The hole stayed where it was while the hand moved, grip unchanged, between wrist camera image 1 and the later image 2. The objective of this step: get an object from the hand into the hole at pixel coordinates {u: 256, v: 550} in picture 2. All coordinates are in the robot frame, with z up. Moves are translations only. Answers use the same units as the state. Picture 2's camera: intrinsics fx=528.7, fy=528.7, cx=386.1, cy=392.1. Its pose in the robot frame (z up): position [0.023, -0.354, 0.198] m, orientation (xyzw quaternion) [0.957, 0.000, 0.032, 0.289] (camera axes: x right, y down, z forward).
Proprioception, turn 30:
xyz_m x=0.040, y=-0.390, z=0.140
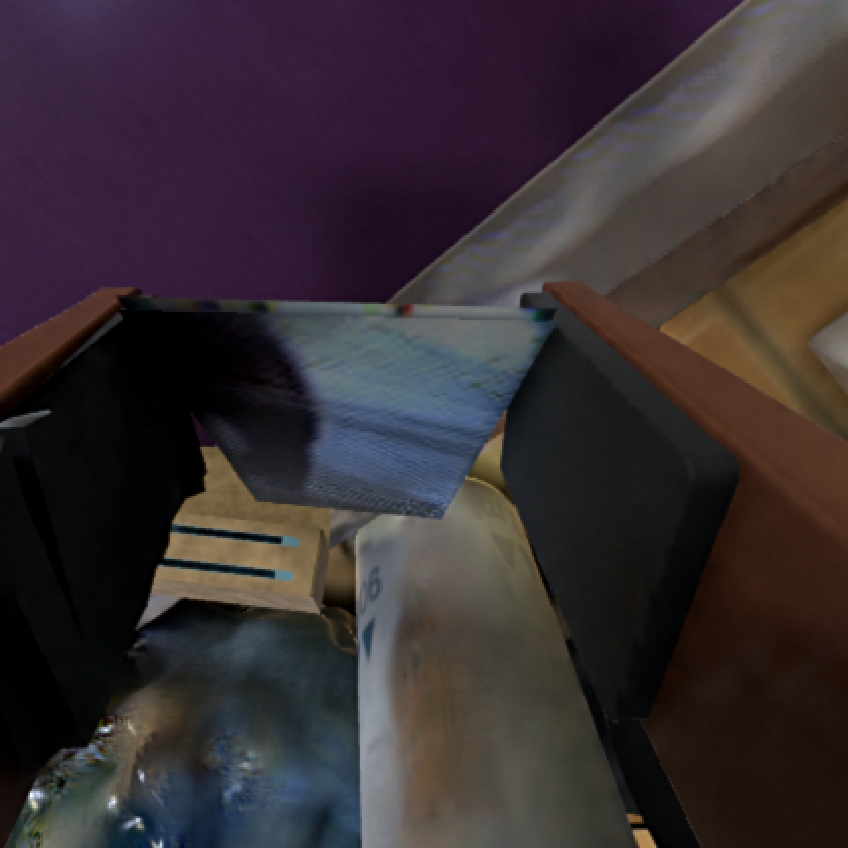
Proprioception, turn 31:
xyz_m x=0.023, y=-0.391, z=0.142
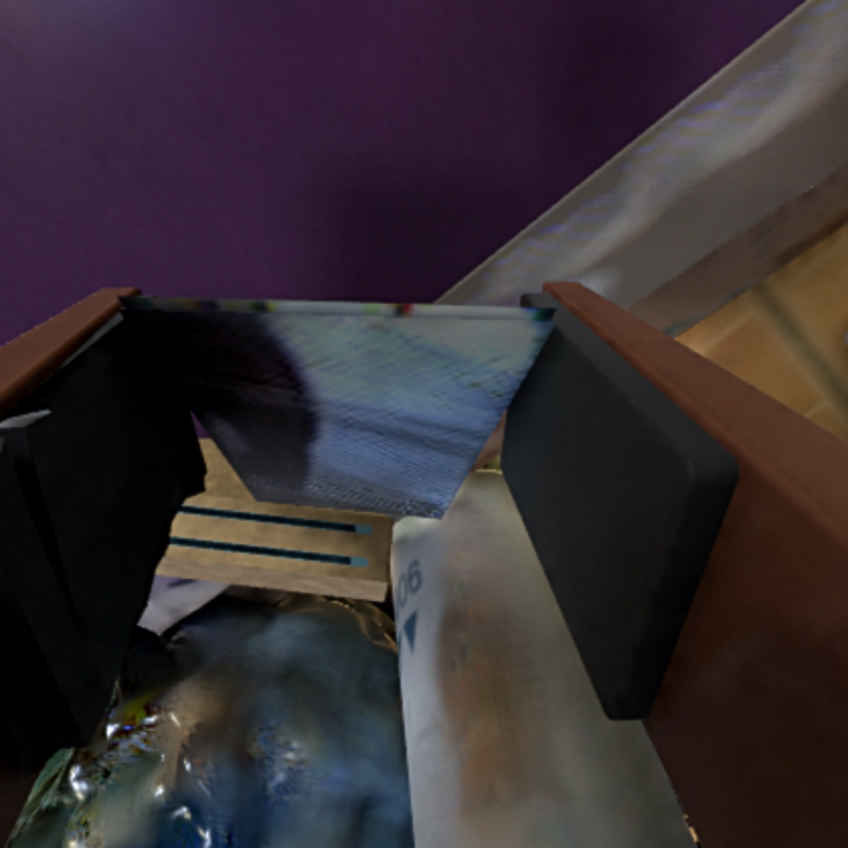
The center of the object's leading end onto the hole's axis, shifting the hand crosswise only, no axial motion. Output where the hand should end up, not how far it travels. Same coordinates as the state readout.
x=0.001, y=-0.395, z=0.149
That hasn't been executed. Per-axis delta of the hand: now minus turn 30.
x=-0.017, y=-0.001, z=0.002
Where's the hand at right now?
x=0.023, y=-0.391, z=0.142
